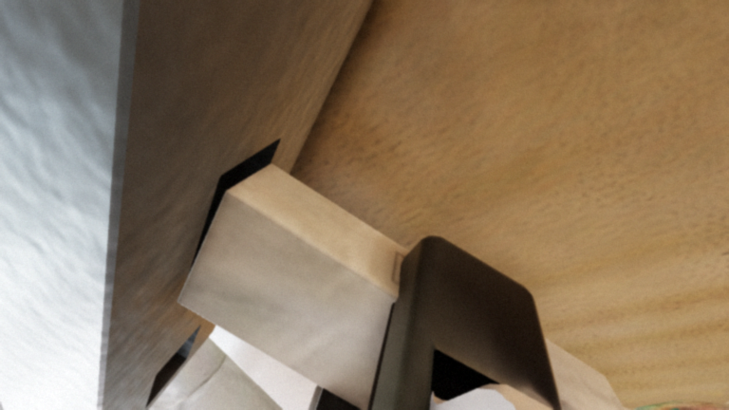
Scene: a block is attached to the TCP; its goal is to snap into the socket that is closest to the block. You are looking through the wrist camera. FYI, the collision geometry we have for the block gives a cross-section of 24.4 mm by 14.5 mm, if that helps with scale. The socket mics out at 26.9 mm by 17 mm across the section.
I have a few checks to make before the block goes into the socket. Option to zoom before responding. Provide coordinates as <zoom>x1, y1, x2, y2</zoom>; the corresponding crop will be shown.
<zoom>90, 10, 490, 410</zoom>
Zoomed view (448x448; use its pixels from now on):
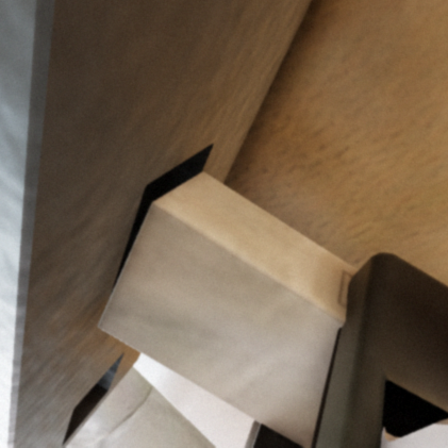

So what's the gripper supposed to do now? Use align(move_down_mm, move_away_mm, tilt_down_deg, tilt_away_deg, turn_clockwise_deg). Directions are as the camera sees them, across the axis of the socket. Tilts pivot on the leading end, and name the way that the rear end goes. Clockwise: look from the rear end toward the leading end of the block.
align(-3.6, 2.2, 1, -1, -9)

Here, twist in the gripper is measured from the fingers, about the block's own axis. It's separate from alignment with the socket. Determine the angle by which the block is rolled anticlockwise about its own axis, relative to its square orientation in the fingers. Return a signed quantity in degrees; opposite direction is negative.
-10.7
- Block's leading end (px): [150, 246]
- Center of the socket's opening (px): [160, 224]
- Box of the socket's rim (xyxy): [106, 142, 214, 306]
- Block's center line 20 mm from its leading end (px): [261, 314]
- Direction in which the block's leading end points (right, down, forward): [-0.84, -0.54, -0.07]
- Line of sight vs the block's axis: 76.5°
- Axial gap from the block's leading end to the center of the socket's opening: 1 mm
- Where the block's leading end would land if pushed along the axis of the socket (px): [142, 241]
